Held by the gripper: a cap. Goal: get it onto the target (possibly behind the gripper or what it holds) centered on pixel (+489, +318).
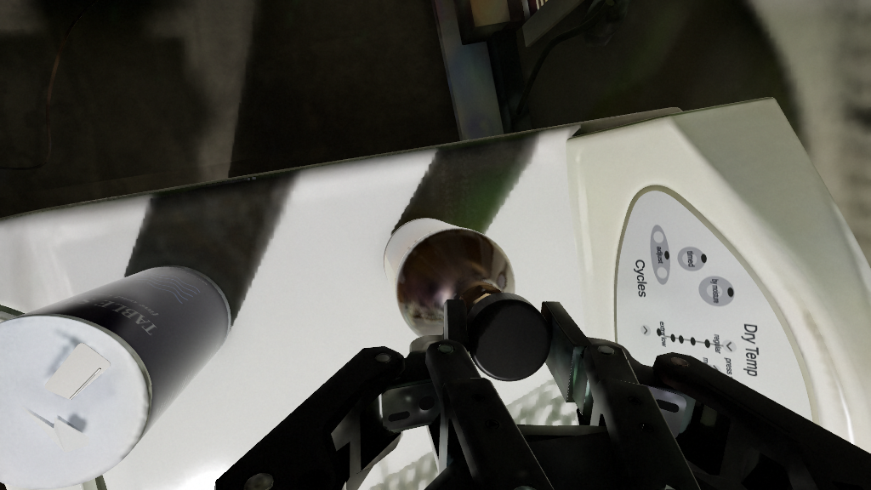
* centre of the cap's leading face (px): [503, 330]
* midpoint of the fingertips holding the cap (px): [501, 321]
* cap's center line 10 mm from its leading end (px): [507, 337]
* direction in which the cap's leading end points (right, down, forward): [-0.01, -0.05, 1.00]
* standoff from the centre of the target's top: 17.9 mm
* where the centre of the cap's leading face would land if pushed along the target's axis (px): [489, 317]
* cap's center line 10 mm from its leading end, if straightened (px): [512, 339]
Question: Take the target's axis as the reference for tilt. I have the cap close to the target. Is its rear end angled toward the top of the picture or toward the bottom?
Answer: Top
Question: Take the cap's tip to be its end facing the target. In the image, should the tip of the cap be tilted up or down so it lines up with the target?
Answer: up
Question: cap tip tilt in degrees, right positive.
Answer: 10
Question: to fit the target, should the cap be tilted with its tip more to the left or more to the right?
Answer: left
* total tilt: 11 degrees
